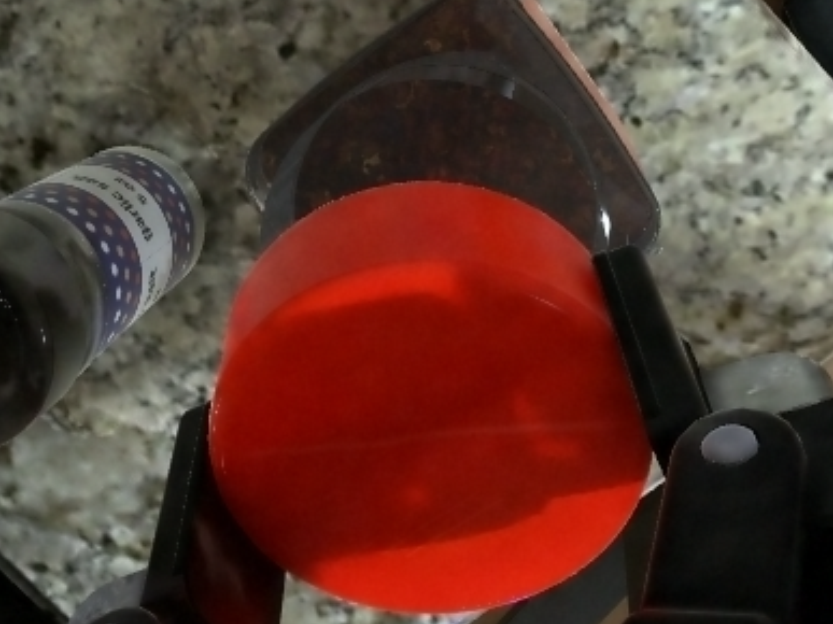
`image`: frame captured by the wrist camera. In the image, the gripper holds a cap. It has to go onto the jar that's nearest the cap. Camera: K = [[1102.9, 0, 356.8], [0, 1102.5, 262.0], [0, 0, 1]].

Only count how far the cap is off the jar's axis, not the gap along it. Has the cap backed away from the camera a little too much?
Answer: Yes
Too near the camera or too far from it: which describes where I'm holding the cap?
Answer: Too far from it.
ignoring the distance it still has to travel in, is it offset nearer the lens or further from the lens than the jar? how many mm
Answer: further from the lens, 12 mm
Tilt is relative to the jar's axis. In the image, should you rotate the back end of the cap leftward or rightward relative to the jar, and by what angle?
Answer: Leftward, 10°
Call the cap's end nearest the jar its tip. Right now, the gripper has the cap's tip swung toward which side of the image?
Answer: Left
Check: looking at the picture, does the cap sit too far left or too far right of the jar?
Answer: Too far right
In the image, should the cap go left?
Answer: Yes
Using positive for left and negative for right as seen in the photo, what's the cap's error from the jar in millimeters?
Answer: -4 mm
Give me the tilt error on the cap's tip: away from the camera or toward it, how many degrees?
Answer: Toward the camera, 11°
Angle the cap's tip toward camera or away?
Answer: away
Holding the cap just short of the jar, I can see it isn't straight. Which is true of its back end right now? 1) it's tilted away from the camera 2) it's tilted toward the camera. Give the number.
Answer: 1
